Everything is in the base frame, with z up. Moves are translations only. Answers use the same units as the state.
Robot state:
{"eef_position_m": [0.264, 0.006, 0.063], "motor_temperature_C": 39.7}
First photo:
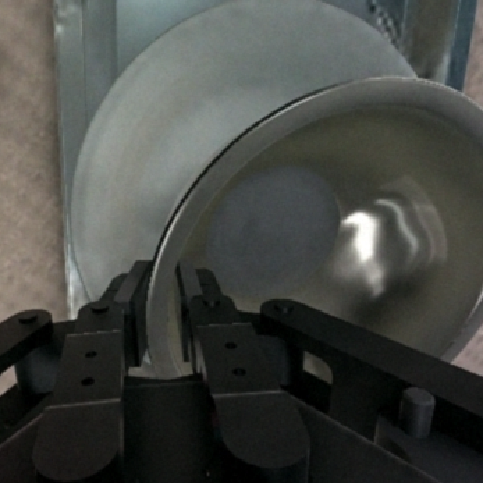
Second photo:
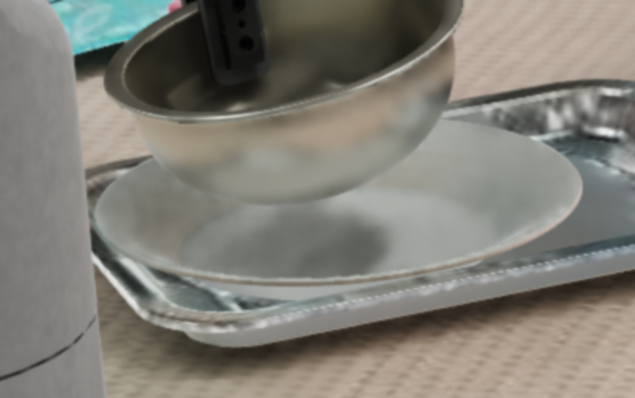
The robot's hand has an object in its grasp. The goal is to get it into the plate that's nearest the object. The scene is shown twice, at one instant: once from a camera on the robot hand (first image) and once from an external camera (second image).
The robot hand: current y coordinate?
0.006 m

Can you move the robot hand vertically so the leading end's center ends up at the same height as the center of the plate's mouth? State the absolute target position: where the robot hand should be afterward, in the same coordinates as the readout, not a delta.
[0.264, 0.006, 0.053]

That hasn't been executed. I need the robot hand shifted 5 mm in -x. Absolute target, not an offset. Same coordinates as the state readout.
[0.259, 0.006, 0.063]
